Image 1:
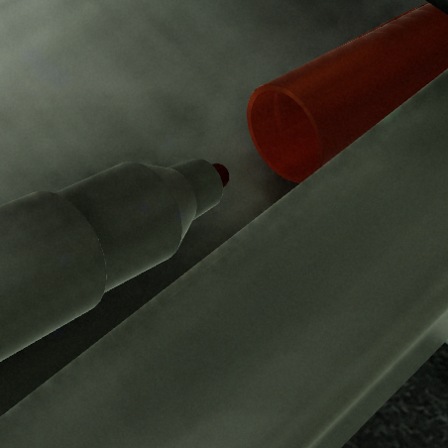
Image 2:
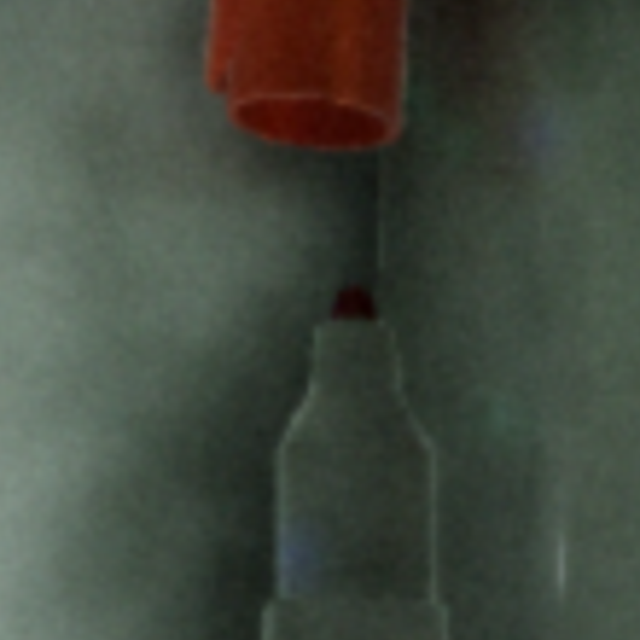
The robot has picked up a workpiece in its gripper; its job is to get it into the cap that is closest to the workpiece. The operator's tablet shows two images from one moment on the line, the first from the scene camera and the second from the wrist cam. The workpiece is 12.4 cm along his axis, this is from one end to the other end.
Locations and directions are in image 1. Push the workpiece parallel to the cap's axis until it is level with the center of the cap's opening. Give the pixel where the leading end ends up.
[305, 127]

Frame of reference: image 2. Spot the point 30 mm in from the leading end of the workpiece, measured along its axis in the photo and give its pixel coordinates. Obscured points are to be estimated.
[356, 609]

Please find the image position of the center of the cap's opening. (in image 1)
[284, 134]

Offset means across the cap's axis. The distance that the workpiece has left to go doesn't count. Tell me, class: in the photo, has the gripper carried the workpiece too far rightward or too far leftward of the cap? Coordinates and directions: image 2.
It has carried it too far rightward.

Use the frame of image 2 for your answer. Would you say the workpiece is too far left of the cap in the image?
No

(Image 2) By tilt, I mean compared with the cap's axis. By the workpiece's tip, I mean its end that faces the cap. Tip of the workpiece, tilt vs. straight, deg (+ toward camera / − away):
-6°

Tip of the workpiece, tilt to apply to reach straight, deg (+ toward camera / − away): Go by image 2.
6°

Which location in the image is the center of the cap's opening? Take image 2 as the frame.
[313, 122]

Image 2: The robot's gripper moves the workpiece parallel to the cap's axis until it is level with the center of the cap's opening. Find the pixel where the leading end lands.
[367, 121]

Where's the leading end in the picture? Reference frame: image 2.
[353, 288]

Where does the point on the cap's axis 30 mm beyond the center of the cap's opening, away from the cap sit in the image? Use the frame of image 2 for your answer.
[286, 427]

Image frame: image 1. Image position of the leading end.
[224, 172]

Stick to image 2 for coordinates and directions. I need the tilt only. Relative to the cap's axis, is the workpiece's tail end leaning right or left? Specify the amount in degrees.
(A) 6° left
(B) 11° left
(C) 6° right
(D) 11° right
C

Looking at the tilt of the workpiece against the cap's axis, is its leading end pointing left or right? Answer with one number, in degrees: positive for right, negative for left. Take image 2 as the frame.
-6

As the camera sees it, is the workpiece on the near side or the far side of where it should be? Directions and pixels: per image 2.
the near side

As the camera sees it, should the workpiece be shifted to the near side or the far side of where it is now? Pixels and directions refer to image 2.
the far side

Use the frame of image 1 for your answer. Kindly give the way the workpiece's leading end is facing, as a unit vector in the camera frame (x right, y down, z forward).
[0.61, -0.36, 0.70]

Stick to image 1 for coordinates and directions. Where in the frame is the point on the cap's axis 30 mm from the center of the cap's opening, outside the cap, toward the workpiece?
[131, 218]

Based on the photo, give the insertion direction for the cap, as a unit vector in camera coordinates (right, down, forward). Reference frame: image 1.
[0.68, -0.43, 0.59]
